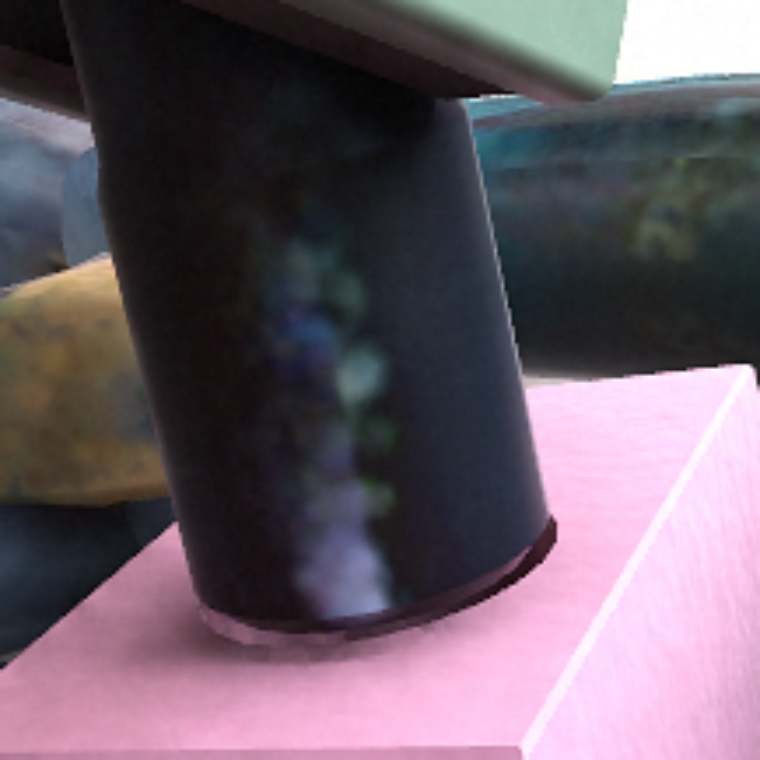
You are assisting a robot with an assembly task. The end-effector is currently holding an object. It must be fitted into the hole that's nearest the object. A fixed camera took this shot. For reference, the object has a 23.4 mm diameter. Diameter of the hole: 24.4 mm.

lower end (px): (374, 565)
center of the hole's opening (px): (377, 563)
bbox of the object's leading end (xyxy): [198, 497, 553, 644]
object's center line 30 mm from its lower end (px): (272, 114)
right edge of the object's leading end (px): (551, 524)
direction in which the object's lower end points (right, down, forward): [0.22, 0.96, 0.19]
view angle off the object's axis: 70 degrees
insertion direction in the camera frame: [0.24, 0.95, 0.20]
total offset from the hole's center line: 3.5 mm
